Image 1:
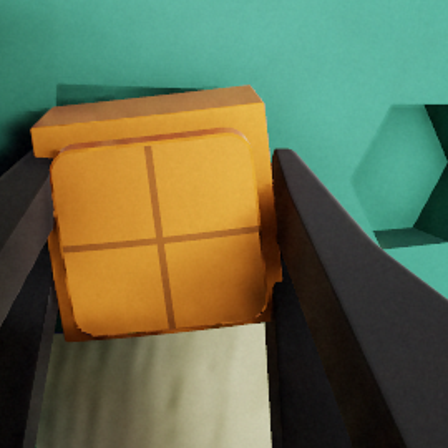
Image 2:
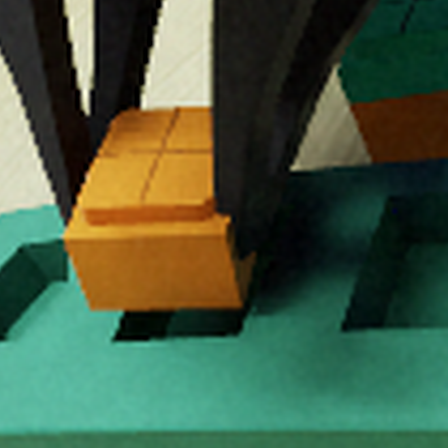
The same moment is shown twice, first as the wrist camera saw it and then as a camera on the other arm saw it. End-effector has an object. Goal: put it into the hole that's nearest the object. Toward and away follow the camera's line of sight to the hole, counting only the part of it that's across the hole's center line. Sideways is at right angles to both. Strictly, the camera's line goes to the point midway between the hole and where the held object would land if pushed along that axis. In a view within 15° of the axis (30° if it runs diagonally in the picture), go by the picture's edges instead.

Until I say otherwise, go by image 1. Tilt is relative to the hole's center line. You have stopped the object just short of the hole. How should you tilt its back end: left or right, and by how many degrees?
Right, 16°
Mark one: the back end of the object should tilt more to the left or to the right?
right
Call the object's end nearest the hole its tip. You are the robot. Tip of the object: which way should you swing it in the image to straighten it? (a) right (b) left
b
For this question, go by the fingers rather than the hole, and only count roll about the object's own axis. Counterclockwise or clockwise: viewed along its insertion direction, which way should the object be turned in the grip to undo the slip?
It should be turned clockwise in the grip.
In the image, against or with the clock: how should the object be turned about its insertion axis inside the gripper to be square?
with the clock
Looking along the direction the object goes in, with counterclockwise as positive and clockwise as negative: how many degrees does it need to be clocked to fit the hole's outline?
-10°
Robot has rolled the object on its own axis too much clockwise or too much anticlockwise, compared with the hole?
anticlockwise
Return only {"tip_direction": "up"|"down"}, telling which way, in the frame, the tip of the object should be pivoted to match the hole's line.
{"tip_direction": "down"}
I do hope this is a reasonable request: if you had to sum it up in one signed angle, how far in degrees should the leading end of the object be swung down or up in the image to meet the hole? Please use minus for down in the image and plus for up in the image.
-3°
